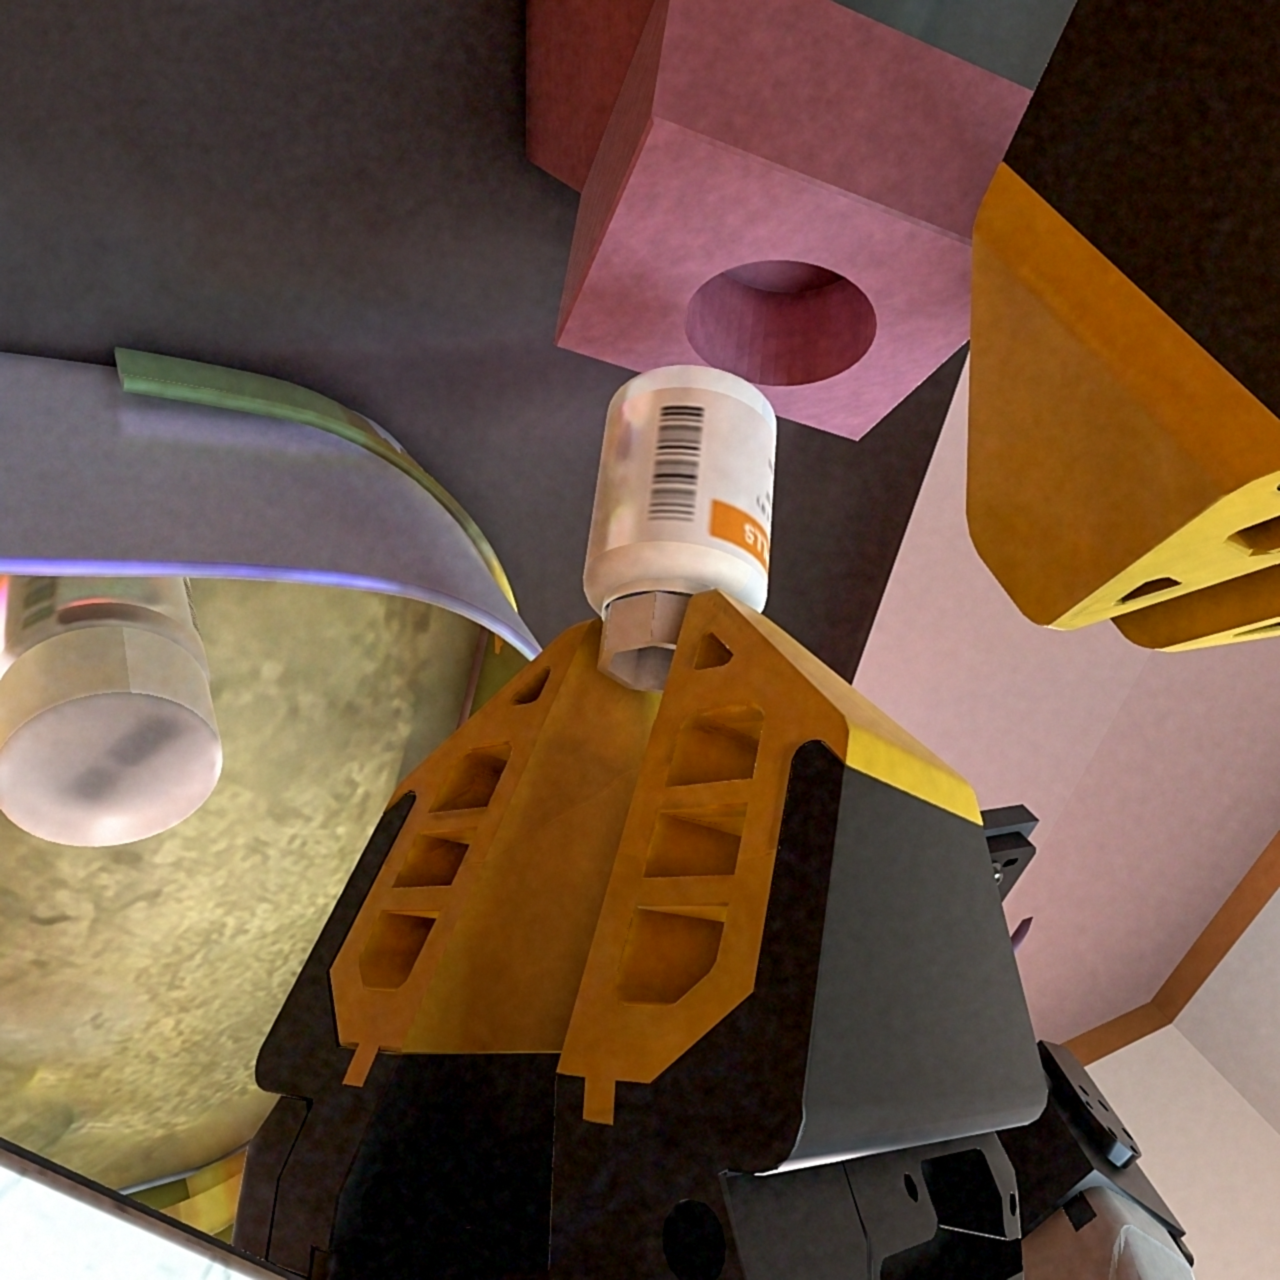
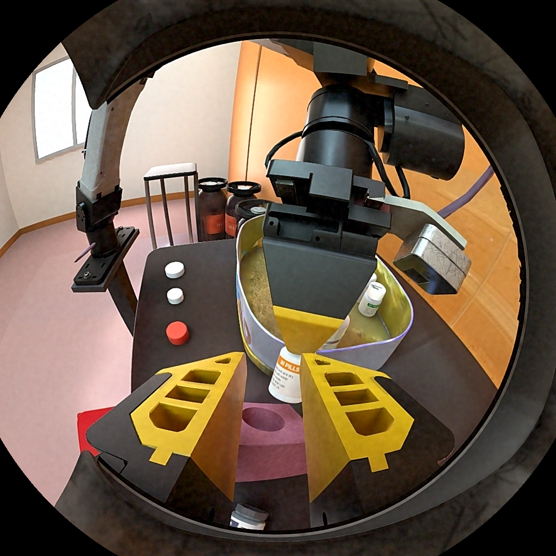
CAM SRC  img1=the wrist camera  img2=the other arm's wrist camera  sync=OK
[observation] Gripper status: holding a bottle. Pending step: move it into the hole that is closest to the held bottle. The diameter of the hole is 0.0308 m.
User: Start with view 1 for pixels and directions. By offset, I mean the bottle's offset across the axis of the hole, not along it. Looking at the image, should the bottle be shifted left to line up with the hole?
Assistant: No
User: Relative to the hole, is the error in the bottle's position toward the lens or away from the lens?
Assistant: Toward the lens
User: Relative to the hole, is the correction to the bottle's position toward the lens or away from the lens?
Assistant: Away from the lens
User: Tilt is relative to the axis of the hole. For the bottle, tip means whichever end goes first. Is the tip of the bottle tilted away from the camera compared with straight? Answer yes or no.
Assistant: yes
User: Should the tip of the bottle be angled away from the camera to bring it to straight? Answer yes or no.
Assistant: no
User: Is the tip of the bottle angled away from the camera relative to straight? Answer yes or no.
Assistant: yes
